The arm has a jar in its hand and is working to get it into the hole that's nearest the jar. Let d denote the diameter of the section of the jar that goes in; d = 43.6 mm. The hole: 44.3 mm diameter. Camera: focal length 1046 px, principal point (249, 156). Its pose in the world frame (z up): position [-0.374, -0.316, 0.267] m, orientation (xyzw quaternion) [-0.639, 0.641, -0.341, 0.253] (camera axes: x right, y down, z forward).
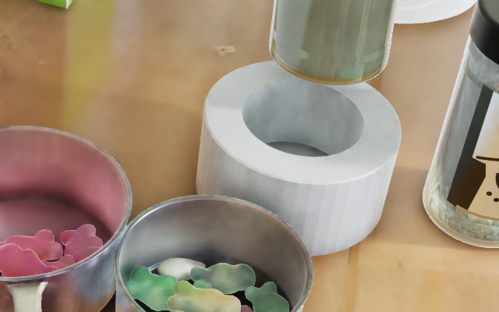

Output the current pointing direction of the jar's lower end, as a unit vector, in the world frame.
[-0.06, -0.03, -1.00]

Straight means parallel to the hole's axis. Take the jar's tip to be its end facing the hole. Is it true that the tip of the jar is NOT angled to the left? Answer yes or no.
yes

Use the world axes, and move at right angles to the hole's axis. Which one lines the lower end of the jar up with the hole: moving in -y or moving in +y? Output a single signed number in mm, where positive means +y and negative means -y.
9.0

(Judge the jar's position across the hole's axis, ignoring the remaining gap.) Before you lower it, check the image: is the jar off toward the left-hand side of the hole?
No

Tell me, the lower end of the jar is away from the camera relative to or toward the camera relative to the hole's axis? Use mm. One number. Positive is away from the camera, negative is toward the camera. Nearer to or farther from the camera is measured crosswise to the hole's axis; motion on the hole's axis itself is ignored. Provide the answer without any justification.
21.1

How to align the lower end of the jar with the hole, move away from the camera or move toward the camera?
toward

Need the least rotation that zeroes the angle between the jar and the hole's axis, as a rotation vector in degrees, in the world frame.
[2, -3, 0]

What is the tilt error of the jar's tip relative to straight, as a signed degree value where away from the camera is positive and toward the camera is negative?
-3°

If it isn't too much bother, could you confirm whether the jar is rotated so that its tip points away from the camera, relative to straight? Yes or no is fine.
No
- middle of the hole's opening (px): (303, 116)
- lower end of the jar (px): (327, 55)
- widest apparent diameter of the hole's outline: 123 px
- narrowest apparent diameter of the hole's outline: 74 px
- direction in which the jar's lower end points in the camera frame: [-0.08, 0.80, 0.60]
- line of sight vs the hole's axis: 53 deg
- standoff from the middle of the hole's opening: 13.5 mm
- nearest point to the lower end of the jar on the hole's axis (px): (308, 86)
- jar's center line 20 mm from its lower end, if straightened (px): (336, 9)
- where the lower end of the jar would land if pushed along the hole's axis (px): (322, 85)
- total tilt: 4 deg
